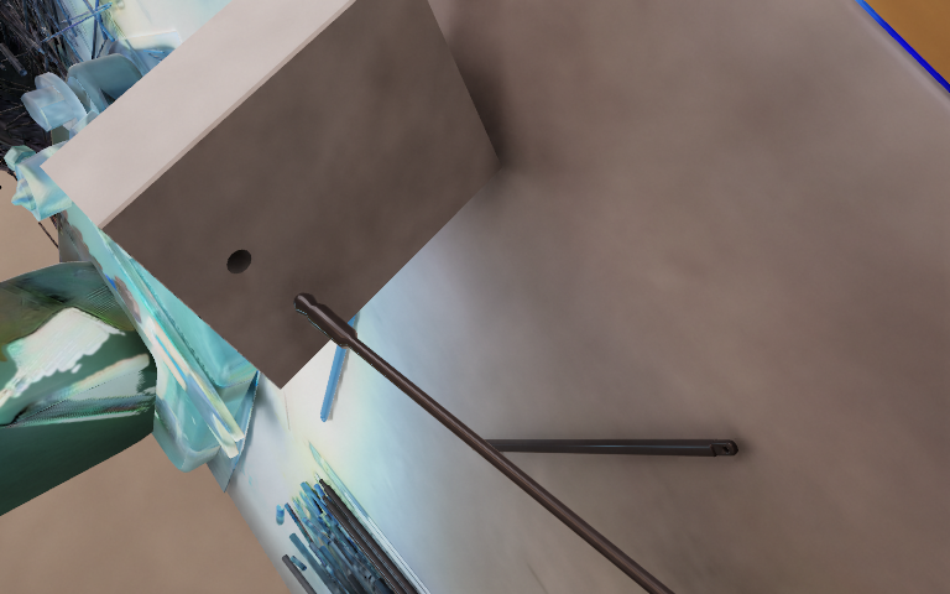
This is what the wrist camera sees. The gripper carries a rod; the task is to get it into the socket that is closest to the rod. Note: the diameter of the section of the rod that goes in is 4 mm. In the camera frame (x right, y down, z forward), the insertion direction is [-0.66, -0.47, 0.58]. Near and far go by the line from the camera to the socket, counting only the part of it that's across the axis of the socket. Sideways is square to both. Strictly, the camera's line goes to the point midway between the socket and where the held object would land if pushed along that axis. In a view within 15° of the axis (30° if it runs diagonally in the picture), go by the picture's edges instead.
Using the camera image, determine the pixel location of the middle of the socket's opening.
(239, 261)

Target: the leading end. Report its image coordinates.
(299, 299)

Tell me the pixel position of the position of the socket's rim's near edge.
(231, 254)

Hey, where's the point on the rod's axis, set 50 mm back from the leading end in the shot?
(515, 474)

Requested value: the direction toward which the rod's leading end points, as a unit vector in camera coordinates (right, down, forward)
[-0.69, -0.47, 0.55]

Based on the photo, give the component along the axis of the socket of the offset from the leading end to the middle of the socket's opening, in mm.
12 mm

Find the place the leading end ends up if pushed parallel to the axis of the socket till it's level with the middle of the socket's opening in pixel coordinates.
(260, 265)

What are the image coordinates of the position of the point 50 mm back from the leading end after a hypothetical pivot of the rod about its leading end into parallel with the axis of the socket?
(504, 478)

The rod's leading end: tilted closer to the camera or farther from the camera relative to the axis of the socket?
Closer

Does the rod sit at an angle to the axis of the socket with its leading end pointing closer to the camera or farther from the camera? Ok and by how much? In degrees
Closer, 2°

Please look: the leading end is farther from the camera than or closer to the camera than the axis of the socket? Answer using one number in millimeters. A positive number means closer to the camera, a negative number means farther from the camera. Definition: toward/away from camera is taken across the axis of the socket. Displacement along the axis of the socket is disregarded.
-4

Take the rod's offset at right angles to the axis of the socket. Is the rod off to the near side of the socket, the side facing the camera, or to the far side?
far

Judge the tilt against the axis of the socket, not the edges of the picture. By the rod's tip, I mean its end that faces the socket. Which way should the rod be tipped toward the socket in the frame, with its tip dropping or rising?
rising

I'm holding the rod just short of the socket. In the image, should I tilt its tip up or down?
Up
